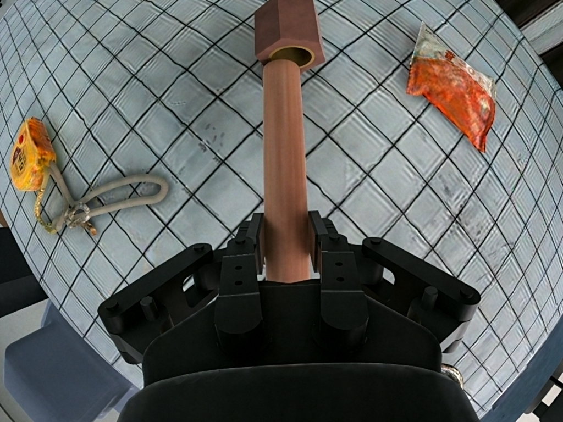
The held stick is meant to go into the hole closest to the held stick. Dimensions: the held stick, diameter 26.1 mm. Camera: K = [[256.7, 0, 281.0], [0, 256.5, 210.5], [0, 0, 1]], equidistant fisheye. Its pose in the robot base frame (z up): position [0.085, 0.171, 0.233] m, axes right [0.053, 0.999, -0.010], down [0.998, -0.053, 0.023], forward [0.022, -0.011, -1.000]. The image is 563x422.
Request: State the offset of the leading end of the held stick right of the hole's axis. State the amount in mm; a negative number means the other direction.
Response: -7.9

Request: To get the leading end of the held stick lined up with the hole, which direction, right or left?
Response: Right

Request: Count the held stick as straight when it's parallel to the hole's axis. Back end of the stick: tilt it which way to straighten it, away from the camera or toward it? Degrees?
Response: Away from the camera, 8°

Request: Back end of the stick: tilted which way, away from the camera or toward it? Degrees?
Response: Toward the camera, 8°

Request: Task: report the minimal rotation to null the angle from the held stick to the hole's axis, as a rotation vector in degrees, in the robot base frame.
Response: [0, 8, 1]

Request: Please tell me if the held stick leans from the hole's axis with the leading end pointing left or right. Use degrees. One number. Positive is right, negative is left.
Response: +1

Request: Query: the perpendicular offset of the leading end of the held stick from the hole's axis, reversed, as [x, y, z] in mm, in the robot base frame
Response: [0.0, 7.5, 7.4]

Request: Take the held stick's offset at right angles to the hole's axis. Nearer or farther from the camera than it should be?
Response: farther

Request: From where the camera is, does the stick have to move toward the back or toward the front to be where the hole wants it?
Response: front

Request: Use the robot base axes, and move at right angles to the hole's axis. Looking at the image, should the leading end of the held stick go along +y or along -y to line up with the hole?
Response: +y

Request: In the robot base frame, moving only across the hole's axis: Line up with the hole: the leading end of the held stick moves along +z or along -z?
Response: +z
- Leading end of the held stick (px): (281, 69)
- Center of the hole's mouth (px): (291, 58)
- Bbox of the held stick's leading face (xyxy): [263, 58, 299, 79]
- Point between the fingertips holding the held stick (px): (286, 230)
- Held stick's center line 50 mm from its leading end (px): (283, 129)
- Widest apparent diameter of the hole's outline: 41 px
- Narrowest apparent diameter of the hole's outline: 21 px
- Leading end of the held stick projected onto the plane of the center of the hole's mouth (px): (280, 63)
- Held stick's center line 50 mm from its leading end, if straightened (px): (285, 133)
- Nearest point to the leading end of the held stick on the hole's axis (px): (292, 64)
